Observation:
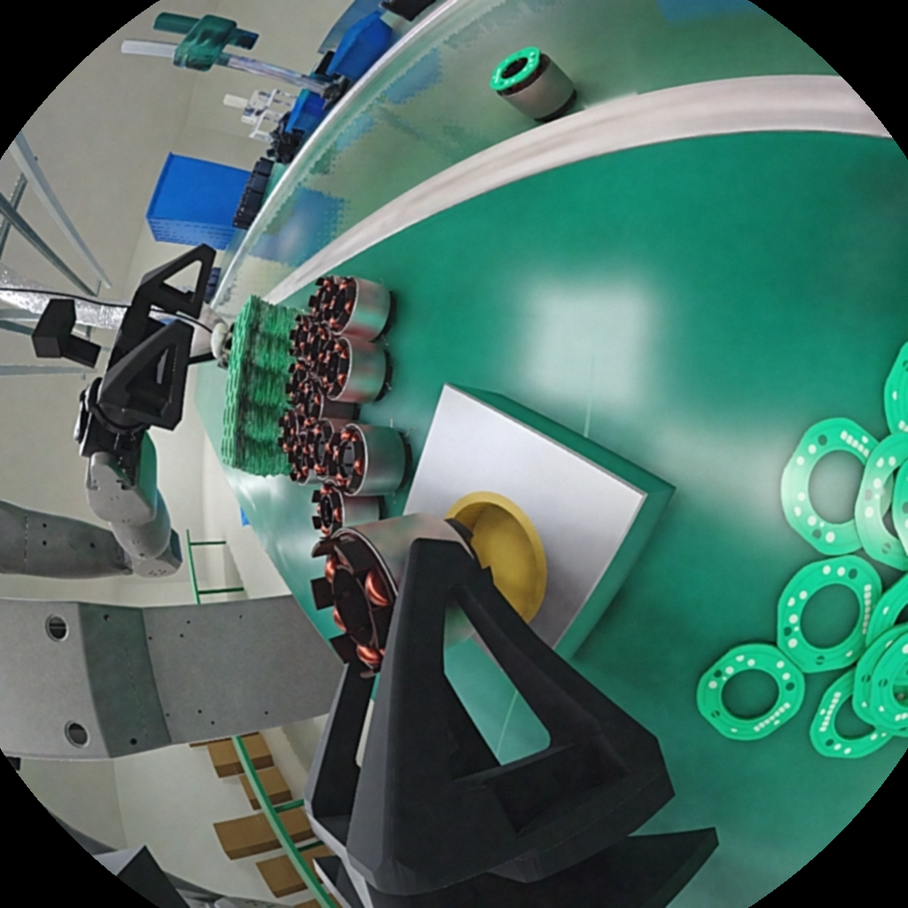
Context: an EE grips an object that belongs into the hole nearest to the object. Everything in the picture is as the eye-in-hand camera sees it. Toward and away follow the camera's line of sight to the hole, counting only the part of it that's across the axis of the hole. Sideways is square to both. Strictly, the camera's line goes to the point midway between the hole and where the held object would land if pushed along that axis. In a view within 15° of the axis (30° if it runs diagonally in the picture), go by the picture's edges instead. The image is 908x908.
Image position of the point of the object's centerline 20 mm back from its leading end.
[400, 591]
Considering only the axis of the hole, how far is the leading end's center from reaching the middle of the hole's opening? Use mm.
21.1 mm
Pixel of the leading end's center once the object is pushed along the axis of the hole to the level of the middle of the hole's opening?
[490, 563]
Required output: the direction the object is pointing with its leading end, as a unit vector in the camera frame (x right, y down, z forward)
[0.73, -0.07, 0.68]
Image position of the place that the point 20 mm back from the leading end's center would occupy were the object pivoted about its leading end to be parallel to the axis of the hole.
[399, 584]
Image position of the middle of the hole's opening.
[484, 564]
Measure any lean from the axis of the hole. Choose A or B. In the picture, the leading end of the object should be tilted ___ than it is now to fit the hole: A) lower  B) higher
A
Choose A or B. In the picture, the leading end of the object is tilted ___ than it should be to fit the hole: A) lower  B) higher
B
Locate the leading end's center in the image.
[448, 573]
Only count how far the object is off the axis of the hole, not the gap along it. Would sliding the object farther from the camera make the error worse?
No
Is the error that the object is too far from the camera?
No
